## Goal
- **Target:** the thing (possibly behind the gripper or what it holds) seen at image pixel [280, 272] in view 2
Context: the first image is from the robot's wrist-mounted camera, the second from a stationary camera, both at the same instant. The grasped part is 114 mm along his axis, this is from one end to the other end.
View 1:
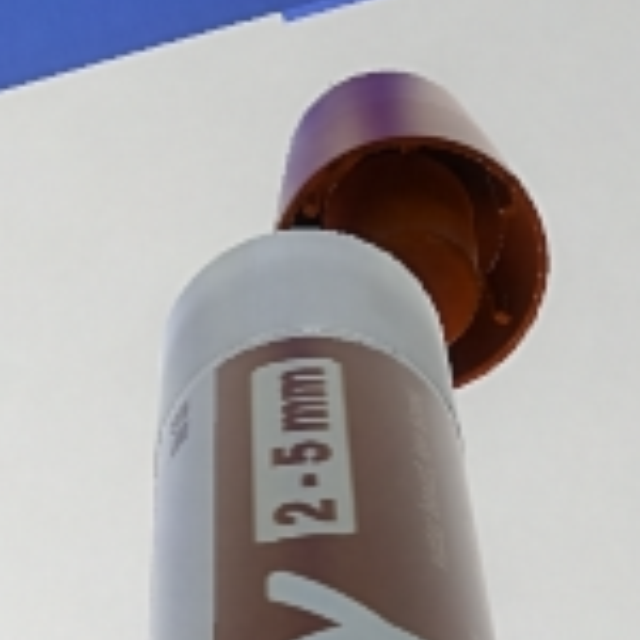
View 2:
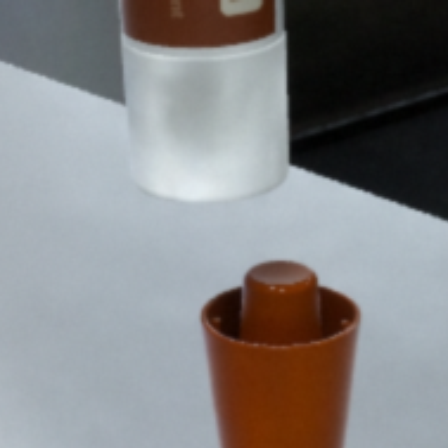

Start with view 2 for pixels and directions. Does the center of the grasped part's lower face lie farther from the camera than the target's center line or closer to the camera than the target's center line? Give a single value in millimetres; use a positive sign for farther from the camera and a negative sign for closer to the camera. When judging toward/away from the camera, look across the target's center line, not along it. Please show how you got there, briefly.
View 2: leading end at (210, 175), target at (280, 272)
View 1: leading end at (302, 360), target at (415, 298)
Let g be the gap along the axis, d the offset away from view 2's camera, and s the offset to the right in view 2
s ≈ -7.8 mm
In view 2 it looks 11.0 mm out along the axis: 0.92 g + 0.4 d + 0.01 s = 11.0
In view 1 it looks 2.2 mm out along the axis: 0.37 g - 0.72 d + 0.58 s = 2.2
Solving: g = 13.2 mm, d = -2.6 mm
Answer: -2.6
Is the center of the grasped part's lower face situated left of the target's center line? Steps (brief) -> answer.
Leading end at (210, 175), target at (280, 272)
Gap along the axis ≈ 13.2 mm
Pushed straight on, it lands at (213, 282)
Its miss has a component of 66.7 px left
Scale that way ≈ 8.56 px/mm
Offset = 66.7 / 8.56 = 7.8 mm
Answer: yes
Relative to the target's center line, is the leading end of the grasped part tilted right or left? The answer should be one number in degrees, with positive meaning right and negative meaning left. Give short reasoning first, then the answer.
Leading end at (210, 175)
10 mm back along its center line: (206, 89)
If it were straight, that would be at (207, 88)
The difference has a component of 1.4 px left
At about 9.12 px/mm, that's 1.4 / 9.12 = 0.2 mm
Its tail end leans asin(0.2 / 10) = 1° that way, so its leading end points right
Answer: +1
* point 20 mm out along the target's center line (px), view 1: (443, 416)
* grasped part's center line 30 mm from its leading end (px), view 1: (316, 581)
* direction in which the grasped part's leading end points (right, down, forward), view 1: [0.01, -0.44, 0.90]
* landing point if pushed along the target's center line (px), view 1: (292, 285)
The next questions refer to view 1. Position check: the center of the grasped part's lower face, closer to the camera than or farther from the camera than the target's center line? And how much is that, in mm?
closer, 2.5 mm
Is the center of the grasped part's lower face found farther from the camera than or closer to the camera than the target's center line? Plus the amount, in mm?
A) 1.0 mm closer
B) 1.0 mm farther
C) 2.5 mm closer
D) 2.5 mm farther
C
